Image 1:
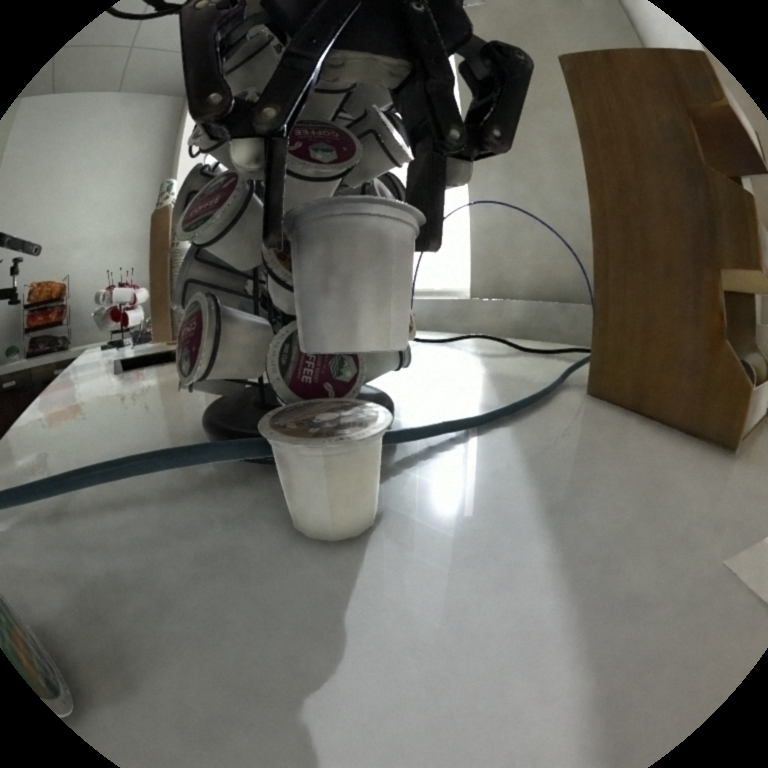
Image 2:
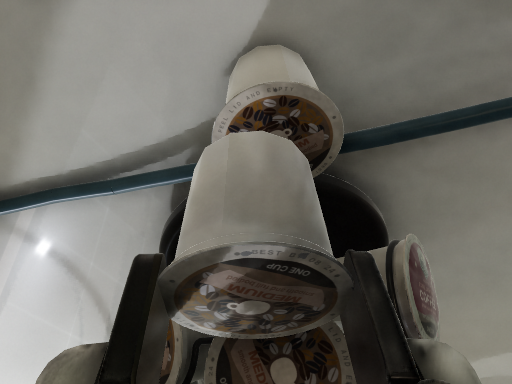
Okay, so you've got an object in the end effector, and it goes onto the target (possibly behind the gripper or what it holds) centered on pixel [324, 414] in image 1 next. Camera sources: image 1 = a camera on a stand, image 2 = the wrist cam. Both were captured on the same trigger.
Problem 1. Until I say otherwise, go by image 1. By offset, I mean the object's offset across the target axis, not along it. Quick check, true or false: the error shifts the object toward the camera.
True
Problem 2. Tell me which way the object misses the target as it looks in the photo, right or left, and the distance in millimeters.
Right, 11.8 millimeters
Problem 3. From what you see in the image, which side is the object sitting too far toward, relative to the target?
The right
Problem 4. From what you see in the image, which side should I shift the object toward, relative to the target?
The left
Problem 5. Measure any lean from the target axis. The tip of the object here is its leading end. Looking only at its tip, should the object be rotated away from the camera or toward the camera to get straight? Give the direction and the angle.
Away from the camera, 5°
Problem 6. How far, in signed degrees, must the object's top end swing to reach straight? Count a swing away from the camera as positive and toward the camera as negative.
-5°
